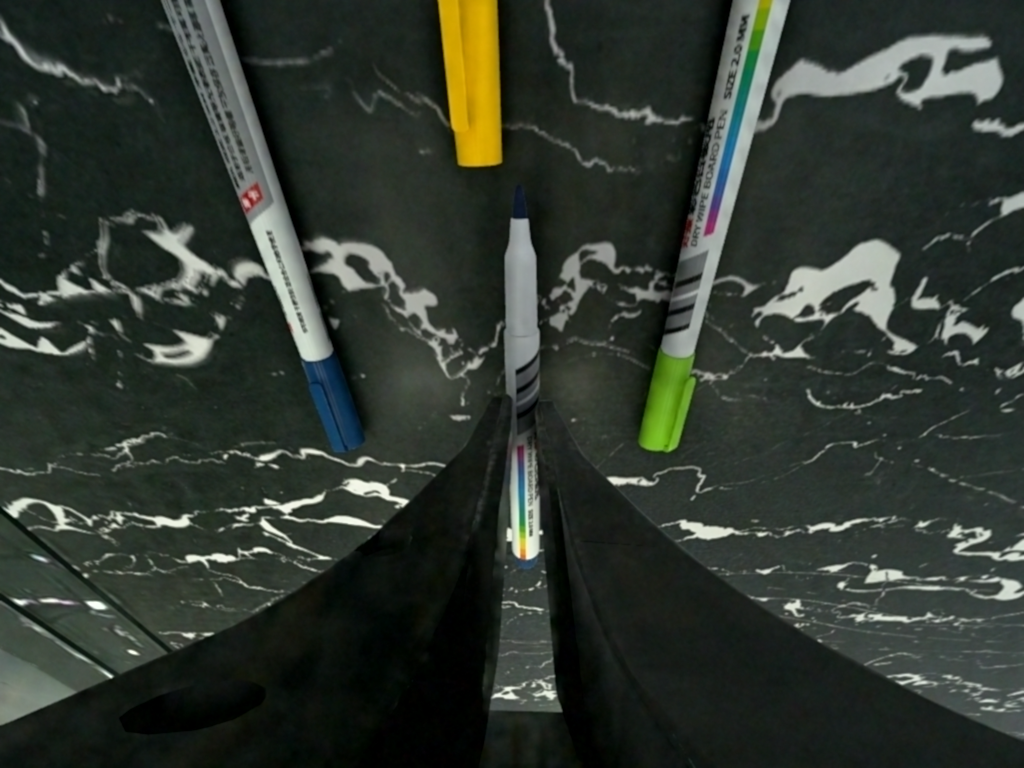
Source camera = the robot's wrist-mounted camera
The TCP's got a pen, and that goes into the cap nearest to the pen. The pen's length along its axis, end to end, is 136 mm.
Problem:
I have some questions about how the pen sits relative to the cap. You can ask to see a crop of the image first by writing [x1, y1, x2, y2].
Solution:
[420, 110, 640, 330]
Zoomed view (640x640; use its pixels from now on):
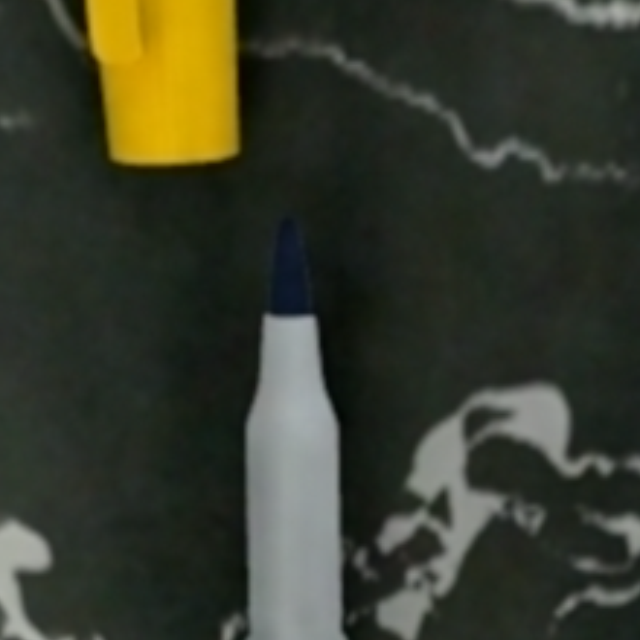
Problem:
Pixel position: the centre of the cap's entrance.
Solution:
(174, 154)
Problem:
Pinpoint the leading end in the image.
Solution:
(287, 216)
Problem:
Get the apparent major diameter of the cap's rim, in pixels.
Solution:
109 px
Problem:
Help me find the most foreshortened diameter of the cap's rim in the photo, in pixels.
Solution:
14 px
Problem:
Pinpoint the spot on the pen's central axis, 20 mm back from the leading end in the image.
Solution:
(292, 465)
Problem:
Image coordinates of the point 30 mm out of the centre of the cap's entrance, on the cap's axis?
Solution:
(198, 491)
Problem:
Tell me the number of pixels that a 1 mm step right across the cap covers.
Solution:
11.7
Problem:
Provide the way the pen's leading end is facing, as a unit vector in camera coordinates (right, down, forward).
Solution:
[-0.03, -0.87, -0.50]
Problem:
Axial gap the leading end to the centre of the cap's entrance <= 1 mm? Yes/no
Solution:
No
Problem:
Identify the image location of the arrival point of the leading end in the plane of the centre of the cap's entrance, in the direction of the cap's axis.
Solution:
(286, 165)
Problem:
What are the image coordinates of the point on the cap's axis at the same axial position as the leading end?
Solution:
(178, 201)
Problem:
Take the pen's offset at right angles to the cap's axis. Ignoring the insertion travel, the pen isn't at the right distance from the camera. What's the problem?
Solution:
It's too close to the camera.
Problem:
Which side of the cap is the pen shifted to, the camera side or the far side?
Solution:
The camera side, 9.5 mm.
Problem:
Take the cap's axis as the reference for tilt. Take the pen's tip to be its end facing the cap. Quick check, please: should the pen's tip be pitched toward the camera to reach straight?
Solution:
Yes
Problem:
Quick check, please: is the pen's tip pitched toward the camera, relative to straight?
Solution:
No
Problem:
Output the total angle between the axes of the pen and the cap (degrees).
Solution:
5.9 deg
